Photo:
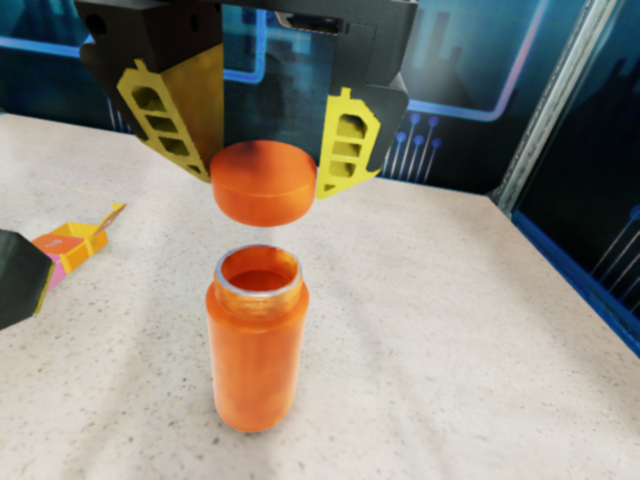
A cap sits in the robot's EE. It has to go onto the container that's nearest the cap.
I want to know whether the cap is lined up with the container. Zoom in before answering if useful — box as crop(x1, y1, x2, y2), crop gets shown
crop(140, 100, 370, 330)
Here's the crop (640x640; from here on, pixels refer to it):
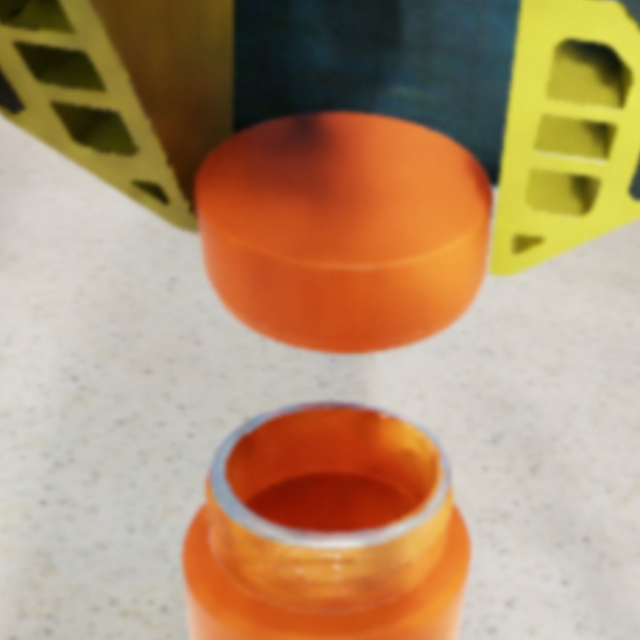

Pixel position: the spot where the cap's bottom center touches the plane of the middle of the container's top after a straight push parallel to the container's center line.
[345, 381]

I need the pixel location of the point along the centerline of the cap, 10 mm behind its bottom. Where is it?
[348, 219]

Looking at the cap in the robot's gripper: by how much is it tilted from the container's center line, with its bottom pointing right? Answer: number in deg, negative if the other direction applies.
3

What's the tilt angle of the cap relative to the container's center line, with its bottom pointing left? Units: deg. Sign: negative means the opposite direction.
-3

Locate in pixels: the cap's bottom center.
[349, 265]

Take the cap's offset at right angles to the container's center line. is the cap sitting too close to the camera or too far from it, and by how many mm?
too far from the camera, 28 mm

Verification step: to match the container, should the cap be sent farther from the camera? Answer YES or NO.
NO

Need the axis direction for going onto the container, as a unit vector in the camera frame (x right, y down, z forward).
[-0.13, 0.85, 0.51]

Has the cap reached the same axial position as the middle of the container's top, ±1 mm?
No

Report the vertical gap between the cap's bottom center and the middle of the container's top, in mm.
26

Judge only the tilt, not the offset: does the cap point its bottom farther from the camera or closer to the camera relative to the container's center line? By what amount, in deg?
13° farther

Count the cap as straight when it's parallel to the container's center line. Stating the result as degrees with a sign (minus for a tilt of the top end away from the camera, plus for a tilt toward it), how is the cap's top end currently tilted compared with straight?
+13°

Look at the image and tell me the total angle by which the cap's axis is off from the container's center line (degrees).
13
